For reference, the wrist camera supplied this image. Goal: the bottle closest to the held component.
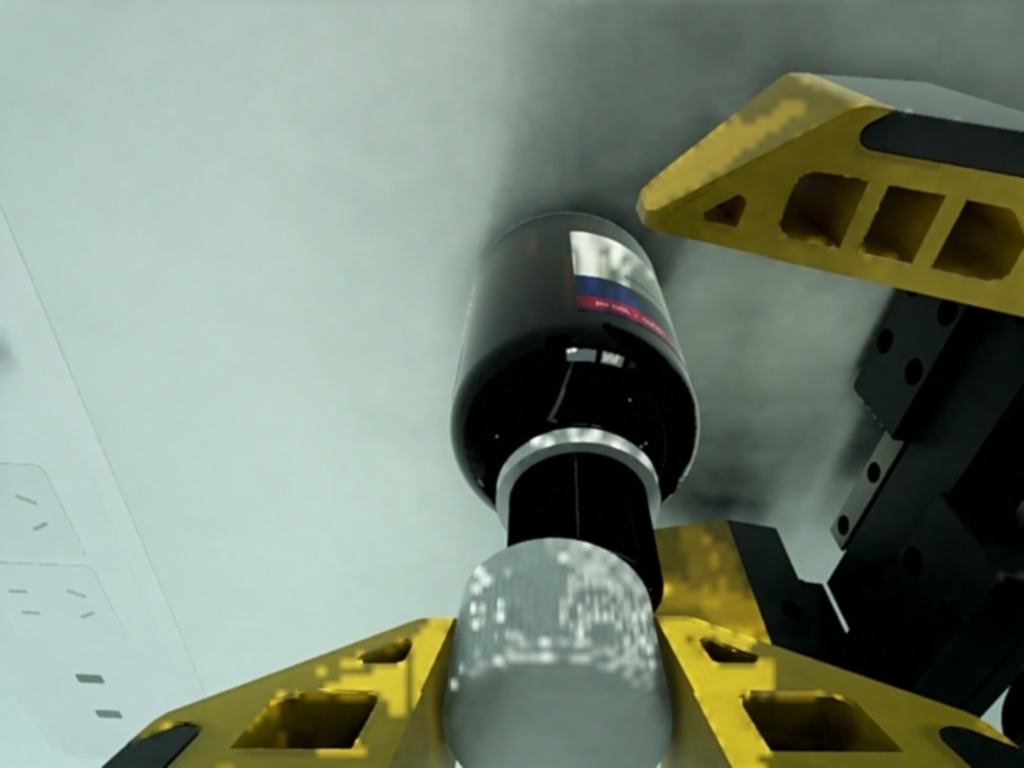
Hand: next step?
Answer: Tilt the held component's back end 10° away from the viewer, pivoting on its leading end. Move the held component 4.4 mm to the right. Then guide it straight on.
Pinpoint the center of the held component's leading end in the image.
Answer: (554, 615)
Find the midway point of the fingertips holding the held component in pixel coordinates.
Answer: (554, 648)
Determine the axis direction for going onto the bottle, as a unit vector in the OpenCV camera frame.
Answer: [0.03, -0.56, 0.83]
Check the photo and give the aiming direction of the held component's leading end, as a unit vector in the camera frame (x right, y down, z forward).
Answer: [0.04, -0.41, 0.91]
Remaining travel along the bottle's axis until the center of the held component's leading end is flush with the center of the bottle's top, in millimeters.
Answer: 3.7 mm
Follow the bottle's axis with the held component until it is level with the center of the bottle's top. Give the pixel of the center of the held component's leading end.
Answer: (553, 594)
